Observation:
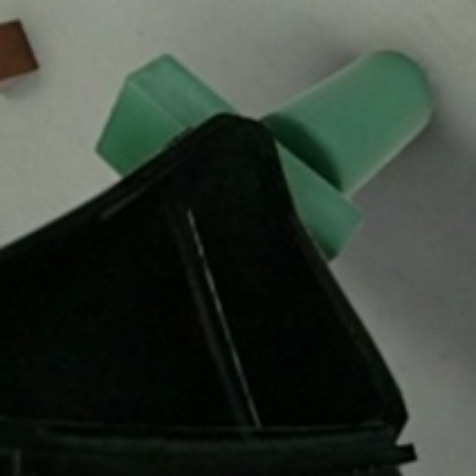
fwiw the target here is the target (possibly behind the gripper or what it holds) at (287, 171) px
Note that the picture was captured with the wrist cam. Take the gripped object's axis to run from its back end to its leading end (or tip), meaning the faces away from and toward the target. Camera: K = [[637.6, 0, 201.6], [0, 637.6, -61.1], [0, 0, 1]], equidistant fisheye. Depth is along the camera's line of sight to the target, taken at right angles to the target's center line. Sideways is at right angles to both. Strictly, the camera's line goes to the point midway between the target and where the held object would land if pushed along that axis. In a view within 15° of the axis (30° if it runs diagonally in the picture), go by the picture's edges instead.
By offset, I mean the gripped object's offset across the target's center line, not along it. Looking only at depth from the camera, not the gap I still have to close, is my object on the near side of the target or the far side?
It's on the far side.
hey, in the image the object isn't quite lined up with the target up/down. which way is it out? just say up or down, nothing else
up
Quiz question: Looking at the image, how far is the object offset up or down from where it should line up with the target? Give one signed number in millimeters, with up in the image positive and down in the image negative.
+7.5 mm
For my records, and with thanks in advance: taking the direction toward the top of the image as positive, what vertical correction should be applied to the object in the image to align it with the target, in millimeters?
-7.5 mm
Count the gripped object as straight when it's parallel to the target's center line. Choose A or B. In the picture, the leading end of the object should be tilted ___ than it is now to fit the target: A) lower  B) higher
A
